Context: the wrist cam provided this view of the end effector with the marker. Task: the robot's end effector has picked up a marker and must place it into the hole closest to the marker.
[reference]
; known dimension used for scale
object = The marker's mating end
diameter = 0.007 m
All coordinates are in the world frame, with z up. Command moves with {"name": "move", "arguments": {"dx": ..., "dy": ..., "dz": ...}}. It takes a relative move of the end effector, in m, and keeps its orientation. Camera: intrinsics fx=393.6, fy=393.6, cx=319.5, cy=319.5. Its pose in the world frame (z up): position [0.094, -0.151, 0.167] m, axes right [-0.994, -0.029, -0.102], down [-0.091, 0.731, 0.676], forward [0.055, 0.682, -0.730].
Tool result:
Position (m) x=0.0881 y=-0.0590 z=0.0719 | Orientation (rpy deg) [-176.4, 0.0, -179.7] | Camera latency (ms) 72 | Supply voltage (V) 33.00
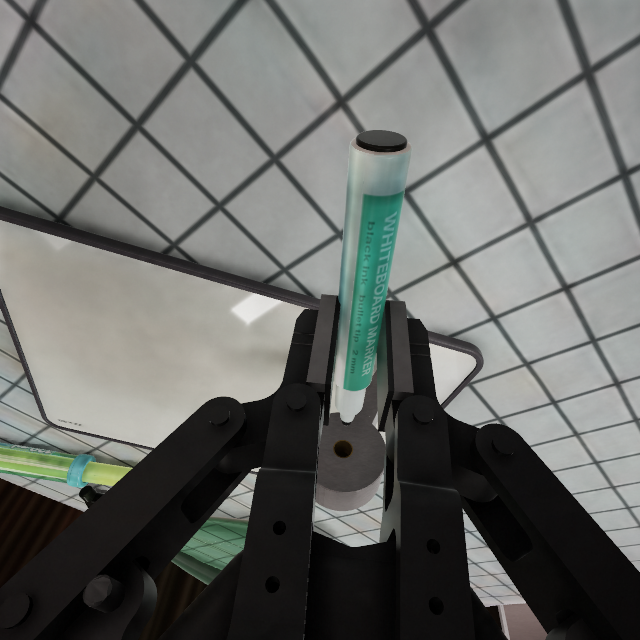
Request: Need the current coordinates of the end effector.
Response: x=0.0881 y=-0.0590 z=0.0719
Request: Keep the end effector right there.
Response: {"name": "move", "arguments": {"dx": 0.0000, "dy": 0.0000, "dz": 0.0000}}
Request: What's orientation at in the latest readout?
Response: [-176.4, 0.0, -179.7]
